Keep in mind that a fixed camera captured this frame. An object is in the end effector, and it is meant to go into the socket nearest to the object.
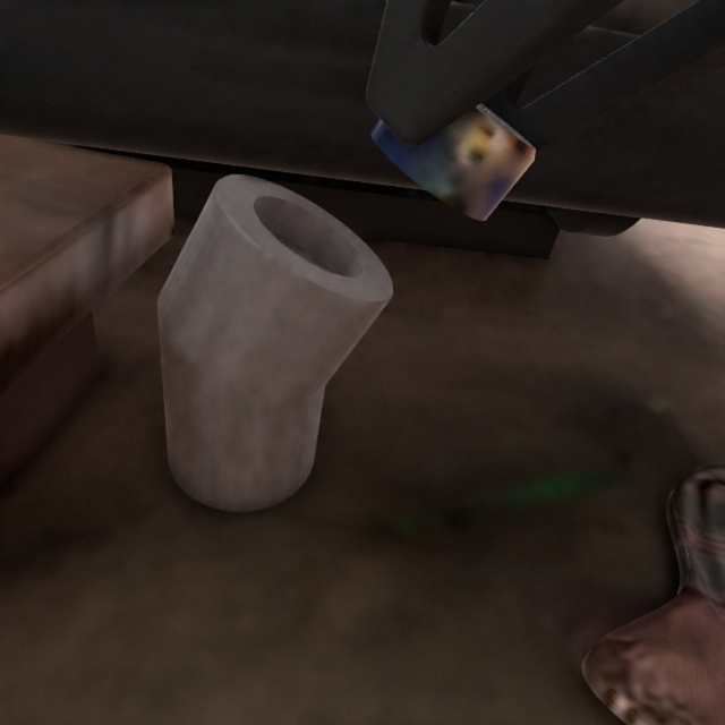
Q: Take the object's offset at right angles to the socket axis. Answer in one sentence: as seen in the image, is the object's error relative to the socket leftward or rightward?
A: Its error is rightward.

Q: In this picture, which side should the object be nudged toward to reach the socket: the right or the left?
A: It should be nudged toward the left.

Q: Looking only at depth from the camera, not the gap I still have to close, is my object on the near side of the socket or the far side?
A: It's on the near side.

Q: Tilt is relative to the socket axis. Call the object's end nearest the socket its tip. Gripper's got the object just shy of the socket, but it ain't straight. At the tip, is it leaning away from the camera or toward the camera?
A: Away

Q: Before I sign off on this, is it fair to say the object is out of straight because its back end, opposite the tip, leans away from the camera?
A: No

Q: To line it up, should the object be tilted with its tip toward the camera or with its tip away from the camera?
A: Tilt it 2° with its tip toward the camera.
